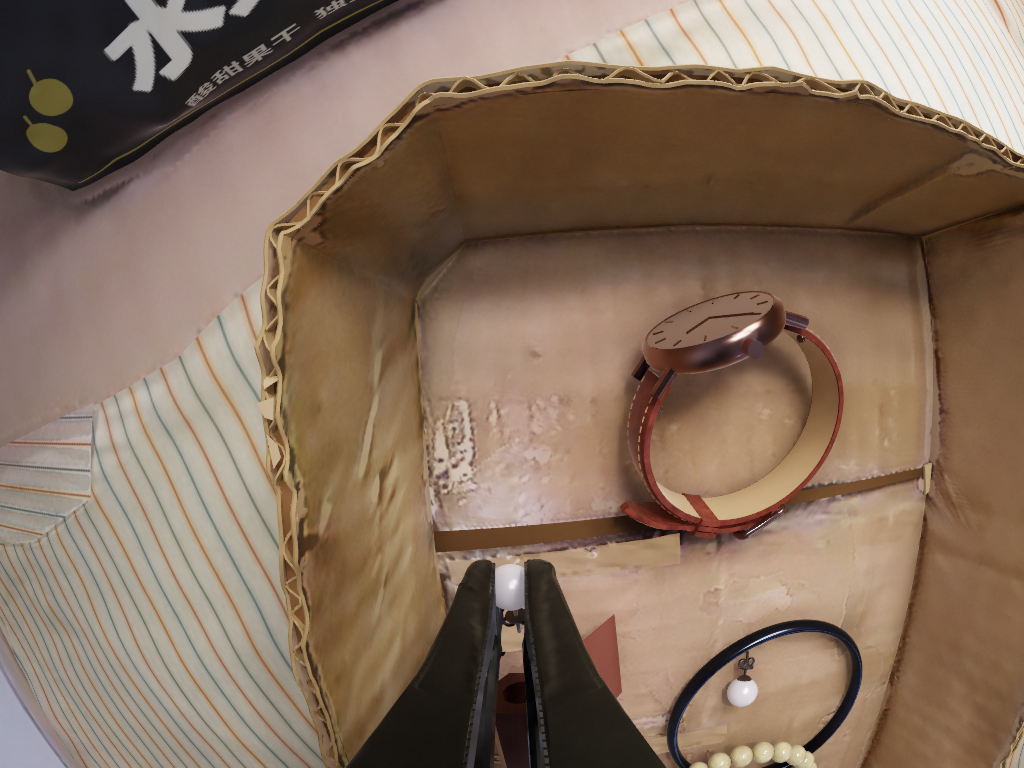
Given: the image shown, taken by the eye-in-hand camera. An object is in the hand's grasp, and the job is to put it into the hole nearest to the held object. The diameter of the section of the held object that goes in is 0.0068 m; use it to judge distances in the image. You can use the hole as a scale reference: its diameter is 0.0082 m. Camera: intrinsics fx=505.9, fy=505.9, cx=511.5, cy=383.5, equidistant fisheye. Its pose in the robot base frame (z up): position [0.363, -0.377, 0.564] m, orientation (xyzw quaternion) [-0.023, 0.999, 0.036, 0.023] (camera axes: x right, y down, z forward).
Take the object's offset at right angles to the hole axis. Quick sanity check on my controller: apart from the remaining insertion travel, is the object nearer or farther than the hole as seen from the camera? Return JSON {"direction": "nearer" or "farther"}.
{"direction": "farther"}
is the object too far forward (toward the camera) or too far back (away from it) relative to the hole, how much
too far back, 1.6 mm
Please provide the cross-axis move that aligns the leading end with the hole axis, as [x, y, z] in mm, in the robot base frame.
[2.1, 0.4, 1.9]
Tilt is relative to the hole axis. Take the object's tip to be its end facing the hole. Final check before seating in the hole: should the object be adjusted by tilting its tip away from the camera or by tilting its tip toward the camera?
It should be adjusted by tilting its tip 15° toward the camera.
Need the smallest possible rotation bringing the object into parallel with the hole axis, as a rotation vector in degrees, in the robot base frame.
[14, 3, 1]
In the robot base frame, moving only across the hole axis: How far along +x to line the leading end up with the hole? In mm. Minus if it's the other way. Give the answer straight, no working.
+2.1
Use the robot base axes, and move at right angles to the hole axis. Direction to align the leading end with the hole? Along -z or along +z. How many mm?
+z, 1.9 mm
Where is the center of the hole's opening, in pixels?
[520, 692]
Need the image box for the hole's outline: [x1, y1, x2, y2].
[502, 681, 538, 703]
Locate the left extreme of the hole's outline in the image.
[502, 695]
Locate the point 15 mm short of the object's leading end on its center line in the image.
[509, 581]
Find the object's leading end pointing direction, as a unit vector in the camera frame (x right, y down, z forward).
[0.14, 0.94, 0.32]
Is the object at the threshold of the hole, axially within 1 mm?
No
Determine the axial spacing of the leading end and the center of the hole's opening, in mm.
15.4 mm
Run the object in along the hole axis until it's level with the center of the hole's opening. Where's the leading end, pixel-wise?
[530, 686]
